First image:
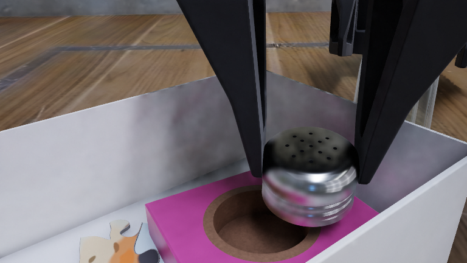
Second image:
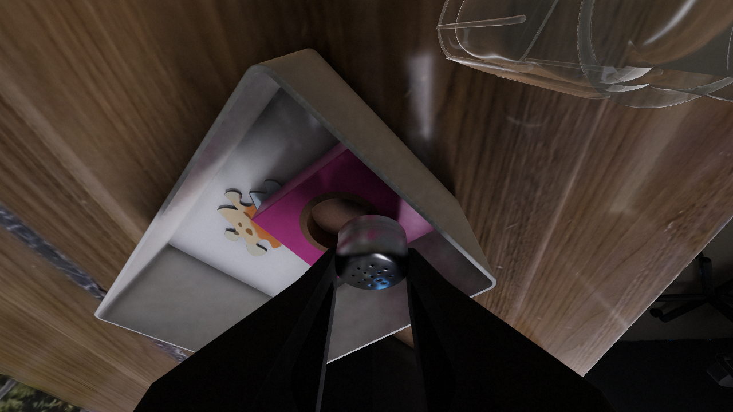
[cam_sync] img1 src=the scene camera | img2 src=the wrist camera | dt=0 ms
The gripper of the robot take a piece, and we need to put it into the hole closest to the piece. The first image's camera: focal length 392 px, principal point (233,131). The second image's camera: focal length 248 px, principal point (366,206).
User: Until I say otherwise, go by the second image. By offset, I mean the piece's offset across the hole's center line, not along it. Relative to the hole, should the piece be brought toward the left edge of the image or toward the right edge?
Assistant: It should be brought toward the left edge.

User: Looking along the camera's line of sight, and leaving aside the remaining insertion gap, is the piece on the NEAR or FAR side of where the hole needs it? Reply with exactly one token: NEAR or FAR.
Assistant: NEAR

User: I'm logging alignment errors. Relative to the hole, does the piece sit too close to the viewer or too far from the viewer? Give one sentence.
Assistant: It sits too close to the viewer.

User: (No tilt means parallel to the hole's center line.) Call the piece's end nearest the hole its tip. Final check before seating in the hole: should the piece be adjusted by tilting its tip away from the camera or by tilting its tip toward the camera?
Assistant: It should be adjusted by tilting its tip 8° away from the camera.

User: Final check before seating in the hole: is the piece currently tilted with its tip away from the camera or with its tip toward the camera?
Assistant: It is tilted with its tip 8° toward the camera.
